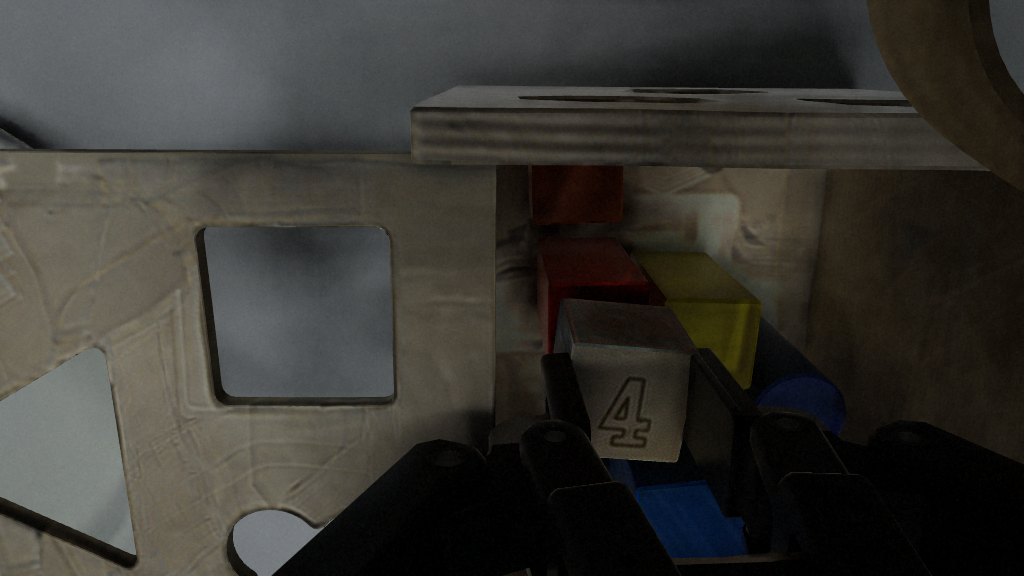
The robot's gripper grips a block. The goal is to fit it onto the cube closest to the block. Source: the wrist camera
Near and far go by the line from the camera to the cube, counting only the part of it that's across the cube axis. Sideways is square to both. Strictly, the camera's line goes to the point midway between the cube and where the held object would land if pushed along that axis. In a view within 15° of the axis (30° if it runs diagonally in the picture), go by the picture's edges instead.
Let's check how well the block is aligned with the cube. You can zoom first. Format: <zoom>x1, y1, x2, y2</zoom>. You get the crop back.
<zoom>490, 210, 720, 440</zoom>
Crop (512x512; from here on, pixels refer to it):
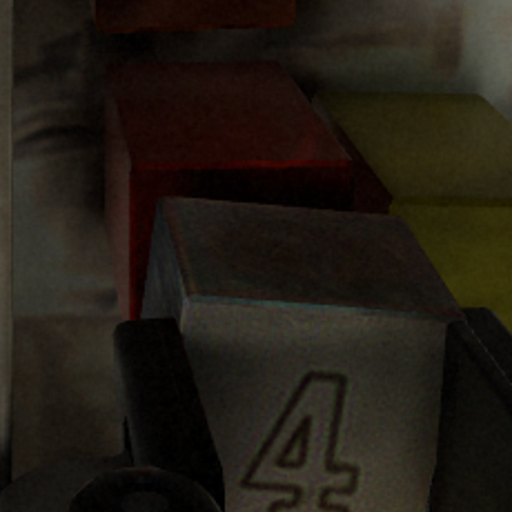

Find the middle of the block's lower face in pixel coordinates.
(262, 317)

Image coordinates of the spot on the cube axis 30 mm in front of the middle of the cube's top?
(278, 363)

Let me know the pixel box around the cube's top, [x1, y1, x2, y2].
[129, 159, 357, 374]

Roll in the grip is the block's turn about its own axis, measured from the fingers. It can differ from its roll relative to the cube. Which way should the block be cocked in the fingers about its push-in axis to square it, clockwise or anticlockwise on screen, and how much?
anticlockwise, 8°

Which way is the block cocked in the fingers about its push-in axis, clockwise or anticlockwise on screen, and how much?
clockwise, 8°

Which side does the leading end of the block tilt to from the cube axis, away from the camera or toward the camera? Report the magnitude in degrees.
Toward, 4°

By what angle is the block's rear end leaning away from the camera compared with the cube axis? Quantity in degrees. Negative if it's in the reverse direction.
+4

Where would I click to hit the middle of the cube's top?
(241, 269)

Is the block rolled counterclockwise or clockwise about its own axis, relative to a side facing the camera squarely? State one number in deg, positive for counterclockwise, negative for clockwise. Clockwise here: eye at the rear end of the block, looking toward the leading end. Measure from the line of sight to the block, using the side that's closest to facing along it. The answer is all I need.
-27

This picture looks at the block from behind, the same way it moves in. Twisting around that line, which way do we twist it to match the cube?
Counterclockwise.

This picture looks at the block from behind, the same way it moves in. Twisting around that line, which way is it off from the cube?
Clockwise.

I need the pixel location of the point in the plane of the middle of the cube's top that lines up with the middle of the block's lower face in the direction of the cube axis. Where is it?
(243, 268)

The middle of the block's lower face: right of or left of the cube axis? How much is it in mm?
Right, 0.3 mm

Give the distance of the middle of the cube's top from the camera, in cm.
21.0 cm

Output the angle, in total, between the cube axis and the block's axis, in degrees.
4°
